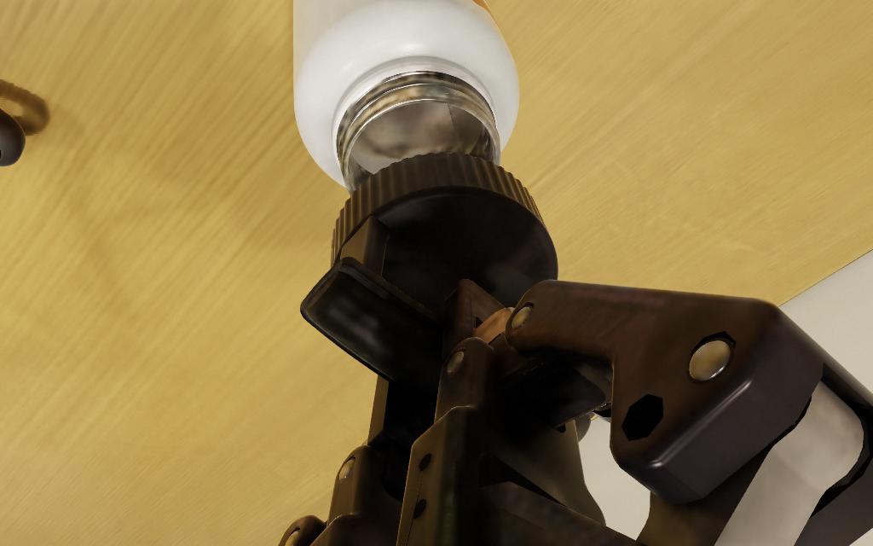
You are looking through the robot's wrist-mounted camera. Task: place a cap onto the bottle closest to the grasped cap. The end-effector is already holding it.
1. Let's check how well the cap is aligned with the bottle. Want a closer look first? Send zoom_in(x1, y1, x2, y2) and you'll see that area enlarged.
zoom_in(210, 0, 600, 390)
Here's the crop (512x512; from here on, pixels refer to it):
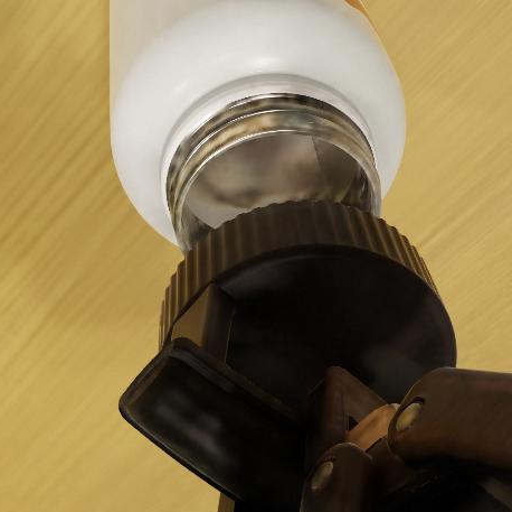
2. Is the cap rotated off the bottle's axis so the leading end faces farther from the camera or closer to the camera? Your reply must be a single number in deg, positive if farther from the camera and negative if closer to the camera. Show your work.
If it were straight, the cap would be seen about 45° from end-on
It's seen about 35° from end-on
Its tail end leans 45 - 35 = 10° closer to the camera, so its leading end points farther from the camera
Final answer: 10
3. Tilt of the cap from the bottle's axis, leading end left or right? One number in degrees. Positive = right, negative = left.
0
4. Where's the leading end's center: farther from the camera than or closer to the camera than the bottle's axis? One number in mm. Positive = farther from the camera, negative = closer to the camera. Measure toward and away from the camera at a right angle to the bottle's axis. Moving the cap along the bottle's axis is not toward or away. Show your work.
Leading end at (299, 324), bottle at (279, 221)
Gap along the axis ≈ 41.0 mm
Pushed straight on, it lands at (278, 221)
Its miss has a component of 0.3 px closer to the camera
Scale that way ≈ 2.86 px/mm
Offset = 0.3 / 2.86 = 0.1 mm
Final answer: -0.1
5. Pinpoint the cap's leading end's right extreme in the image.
(434, 296)
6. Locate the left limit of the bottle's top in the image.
(175, 242)
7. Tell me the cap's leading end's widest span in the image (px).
277 px
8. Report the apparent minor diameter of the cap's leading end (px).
228 px
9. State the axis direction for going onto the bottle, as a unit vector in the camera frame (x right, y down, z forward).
[-0.14, -0.72, 0.68]
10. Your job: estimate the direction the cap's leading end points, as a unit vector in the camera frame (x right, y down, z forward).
[-0.11, -0.59, 0.80]
